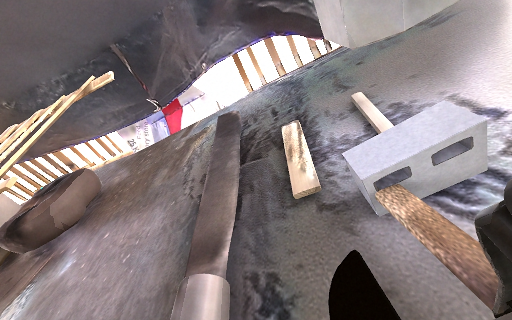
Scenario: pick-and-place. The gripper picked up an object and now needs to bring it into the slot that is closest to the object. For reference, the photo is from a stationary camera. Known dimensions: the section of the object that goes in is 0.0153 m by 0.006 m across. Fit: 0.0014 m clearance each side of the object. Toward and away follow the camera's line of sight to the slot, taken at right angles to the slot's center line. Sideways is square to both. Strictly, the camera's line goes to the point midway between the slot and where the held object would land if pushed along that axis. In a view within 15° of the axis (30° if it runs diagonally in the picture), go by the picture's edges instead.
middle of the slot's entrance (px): [392, 179]
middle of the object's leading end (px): [387, 191]
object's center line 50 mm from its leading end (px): [477, 266]
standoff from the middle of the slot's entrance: 1.6 mm
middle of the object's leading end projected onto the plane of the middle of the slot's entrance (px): [385, 189]
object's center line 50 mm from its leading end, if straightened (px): [460, 278]
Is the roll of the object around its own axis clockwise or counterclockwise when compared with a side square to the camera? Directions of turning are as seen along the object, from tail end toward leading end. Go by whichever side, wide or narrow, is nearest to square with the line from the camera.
clockwise
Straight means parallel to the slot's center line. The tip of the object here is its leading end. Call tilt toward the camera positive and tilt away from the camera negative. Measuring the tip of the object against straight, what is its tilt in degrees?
-2.0°
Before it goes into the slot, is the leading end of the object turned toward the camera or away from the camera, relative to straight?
away
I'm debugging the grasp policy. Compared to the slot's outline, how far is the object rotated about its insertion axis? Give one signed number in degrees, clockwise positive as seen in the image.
13.6°
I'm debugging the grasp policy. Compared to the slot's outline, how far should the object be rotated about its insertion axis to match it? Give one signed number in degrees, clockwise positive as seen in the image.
-13.6°
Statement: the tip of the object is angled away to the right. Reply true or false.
false
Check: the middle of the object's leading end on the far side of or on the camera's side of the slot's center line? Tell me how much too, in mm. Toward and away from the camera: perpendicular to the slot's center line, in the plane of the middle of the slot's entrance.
far side, 4.5 mm
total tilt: 8.6°
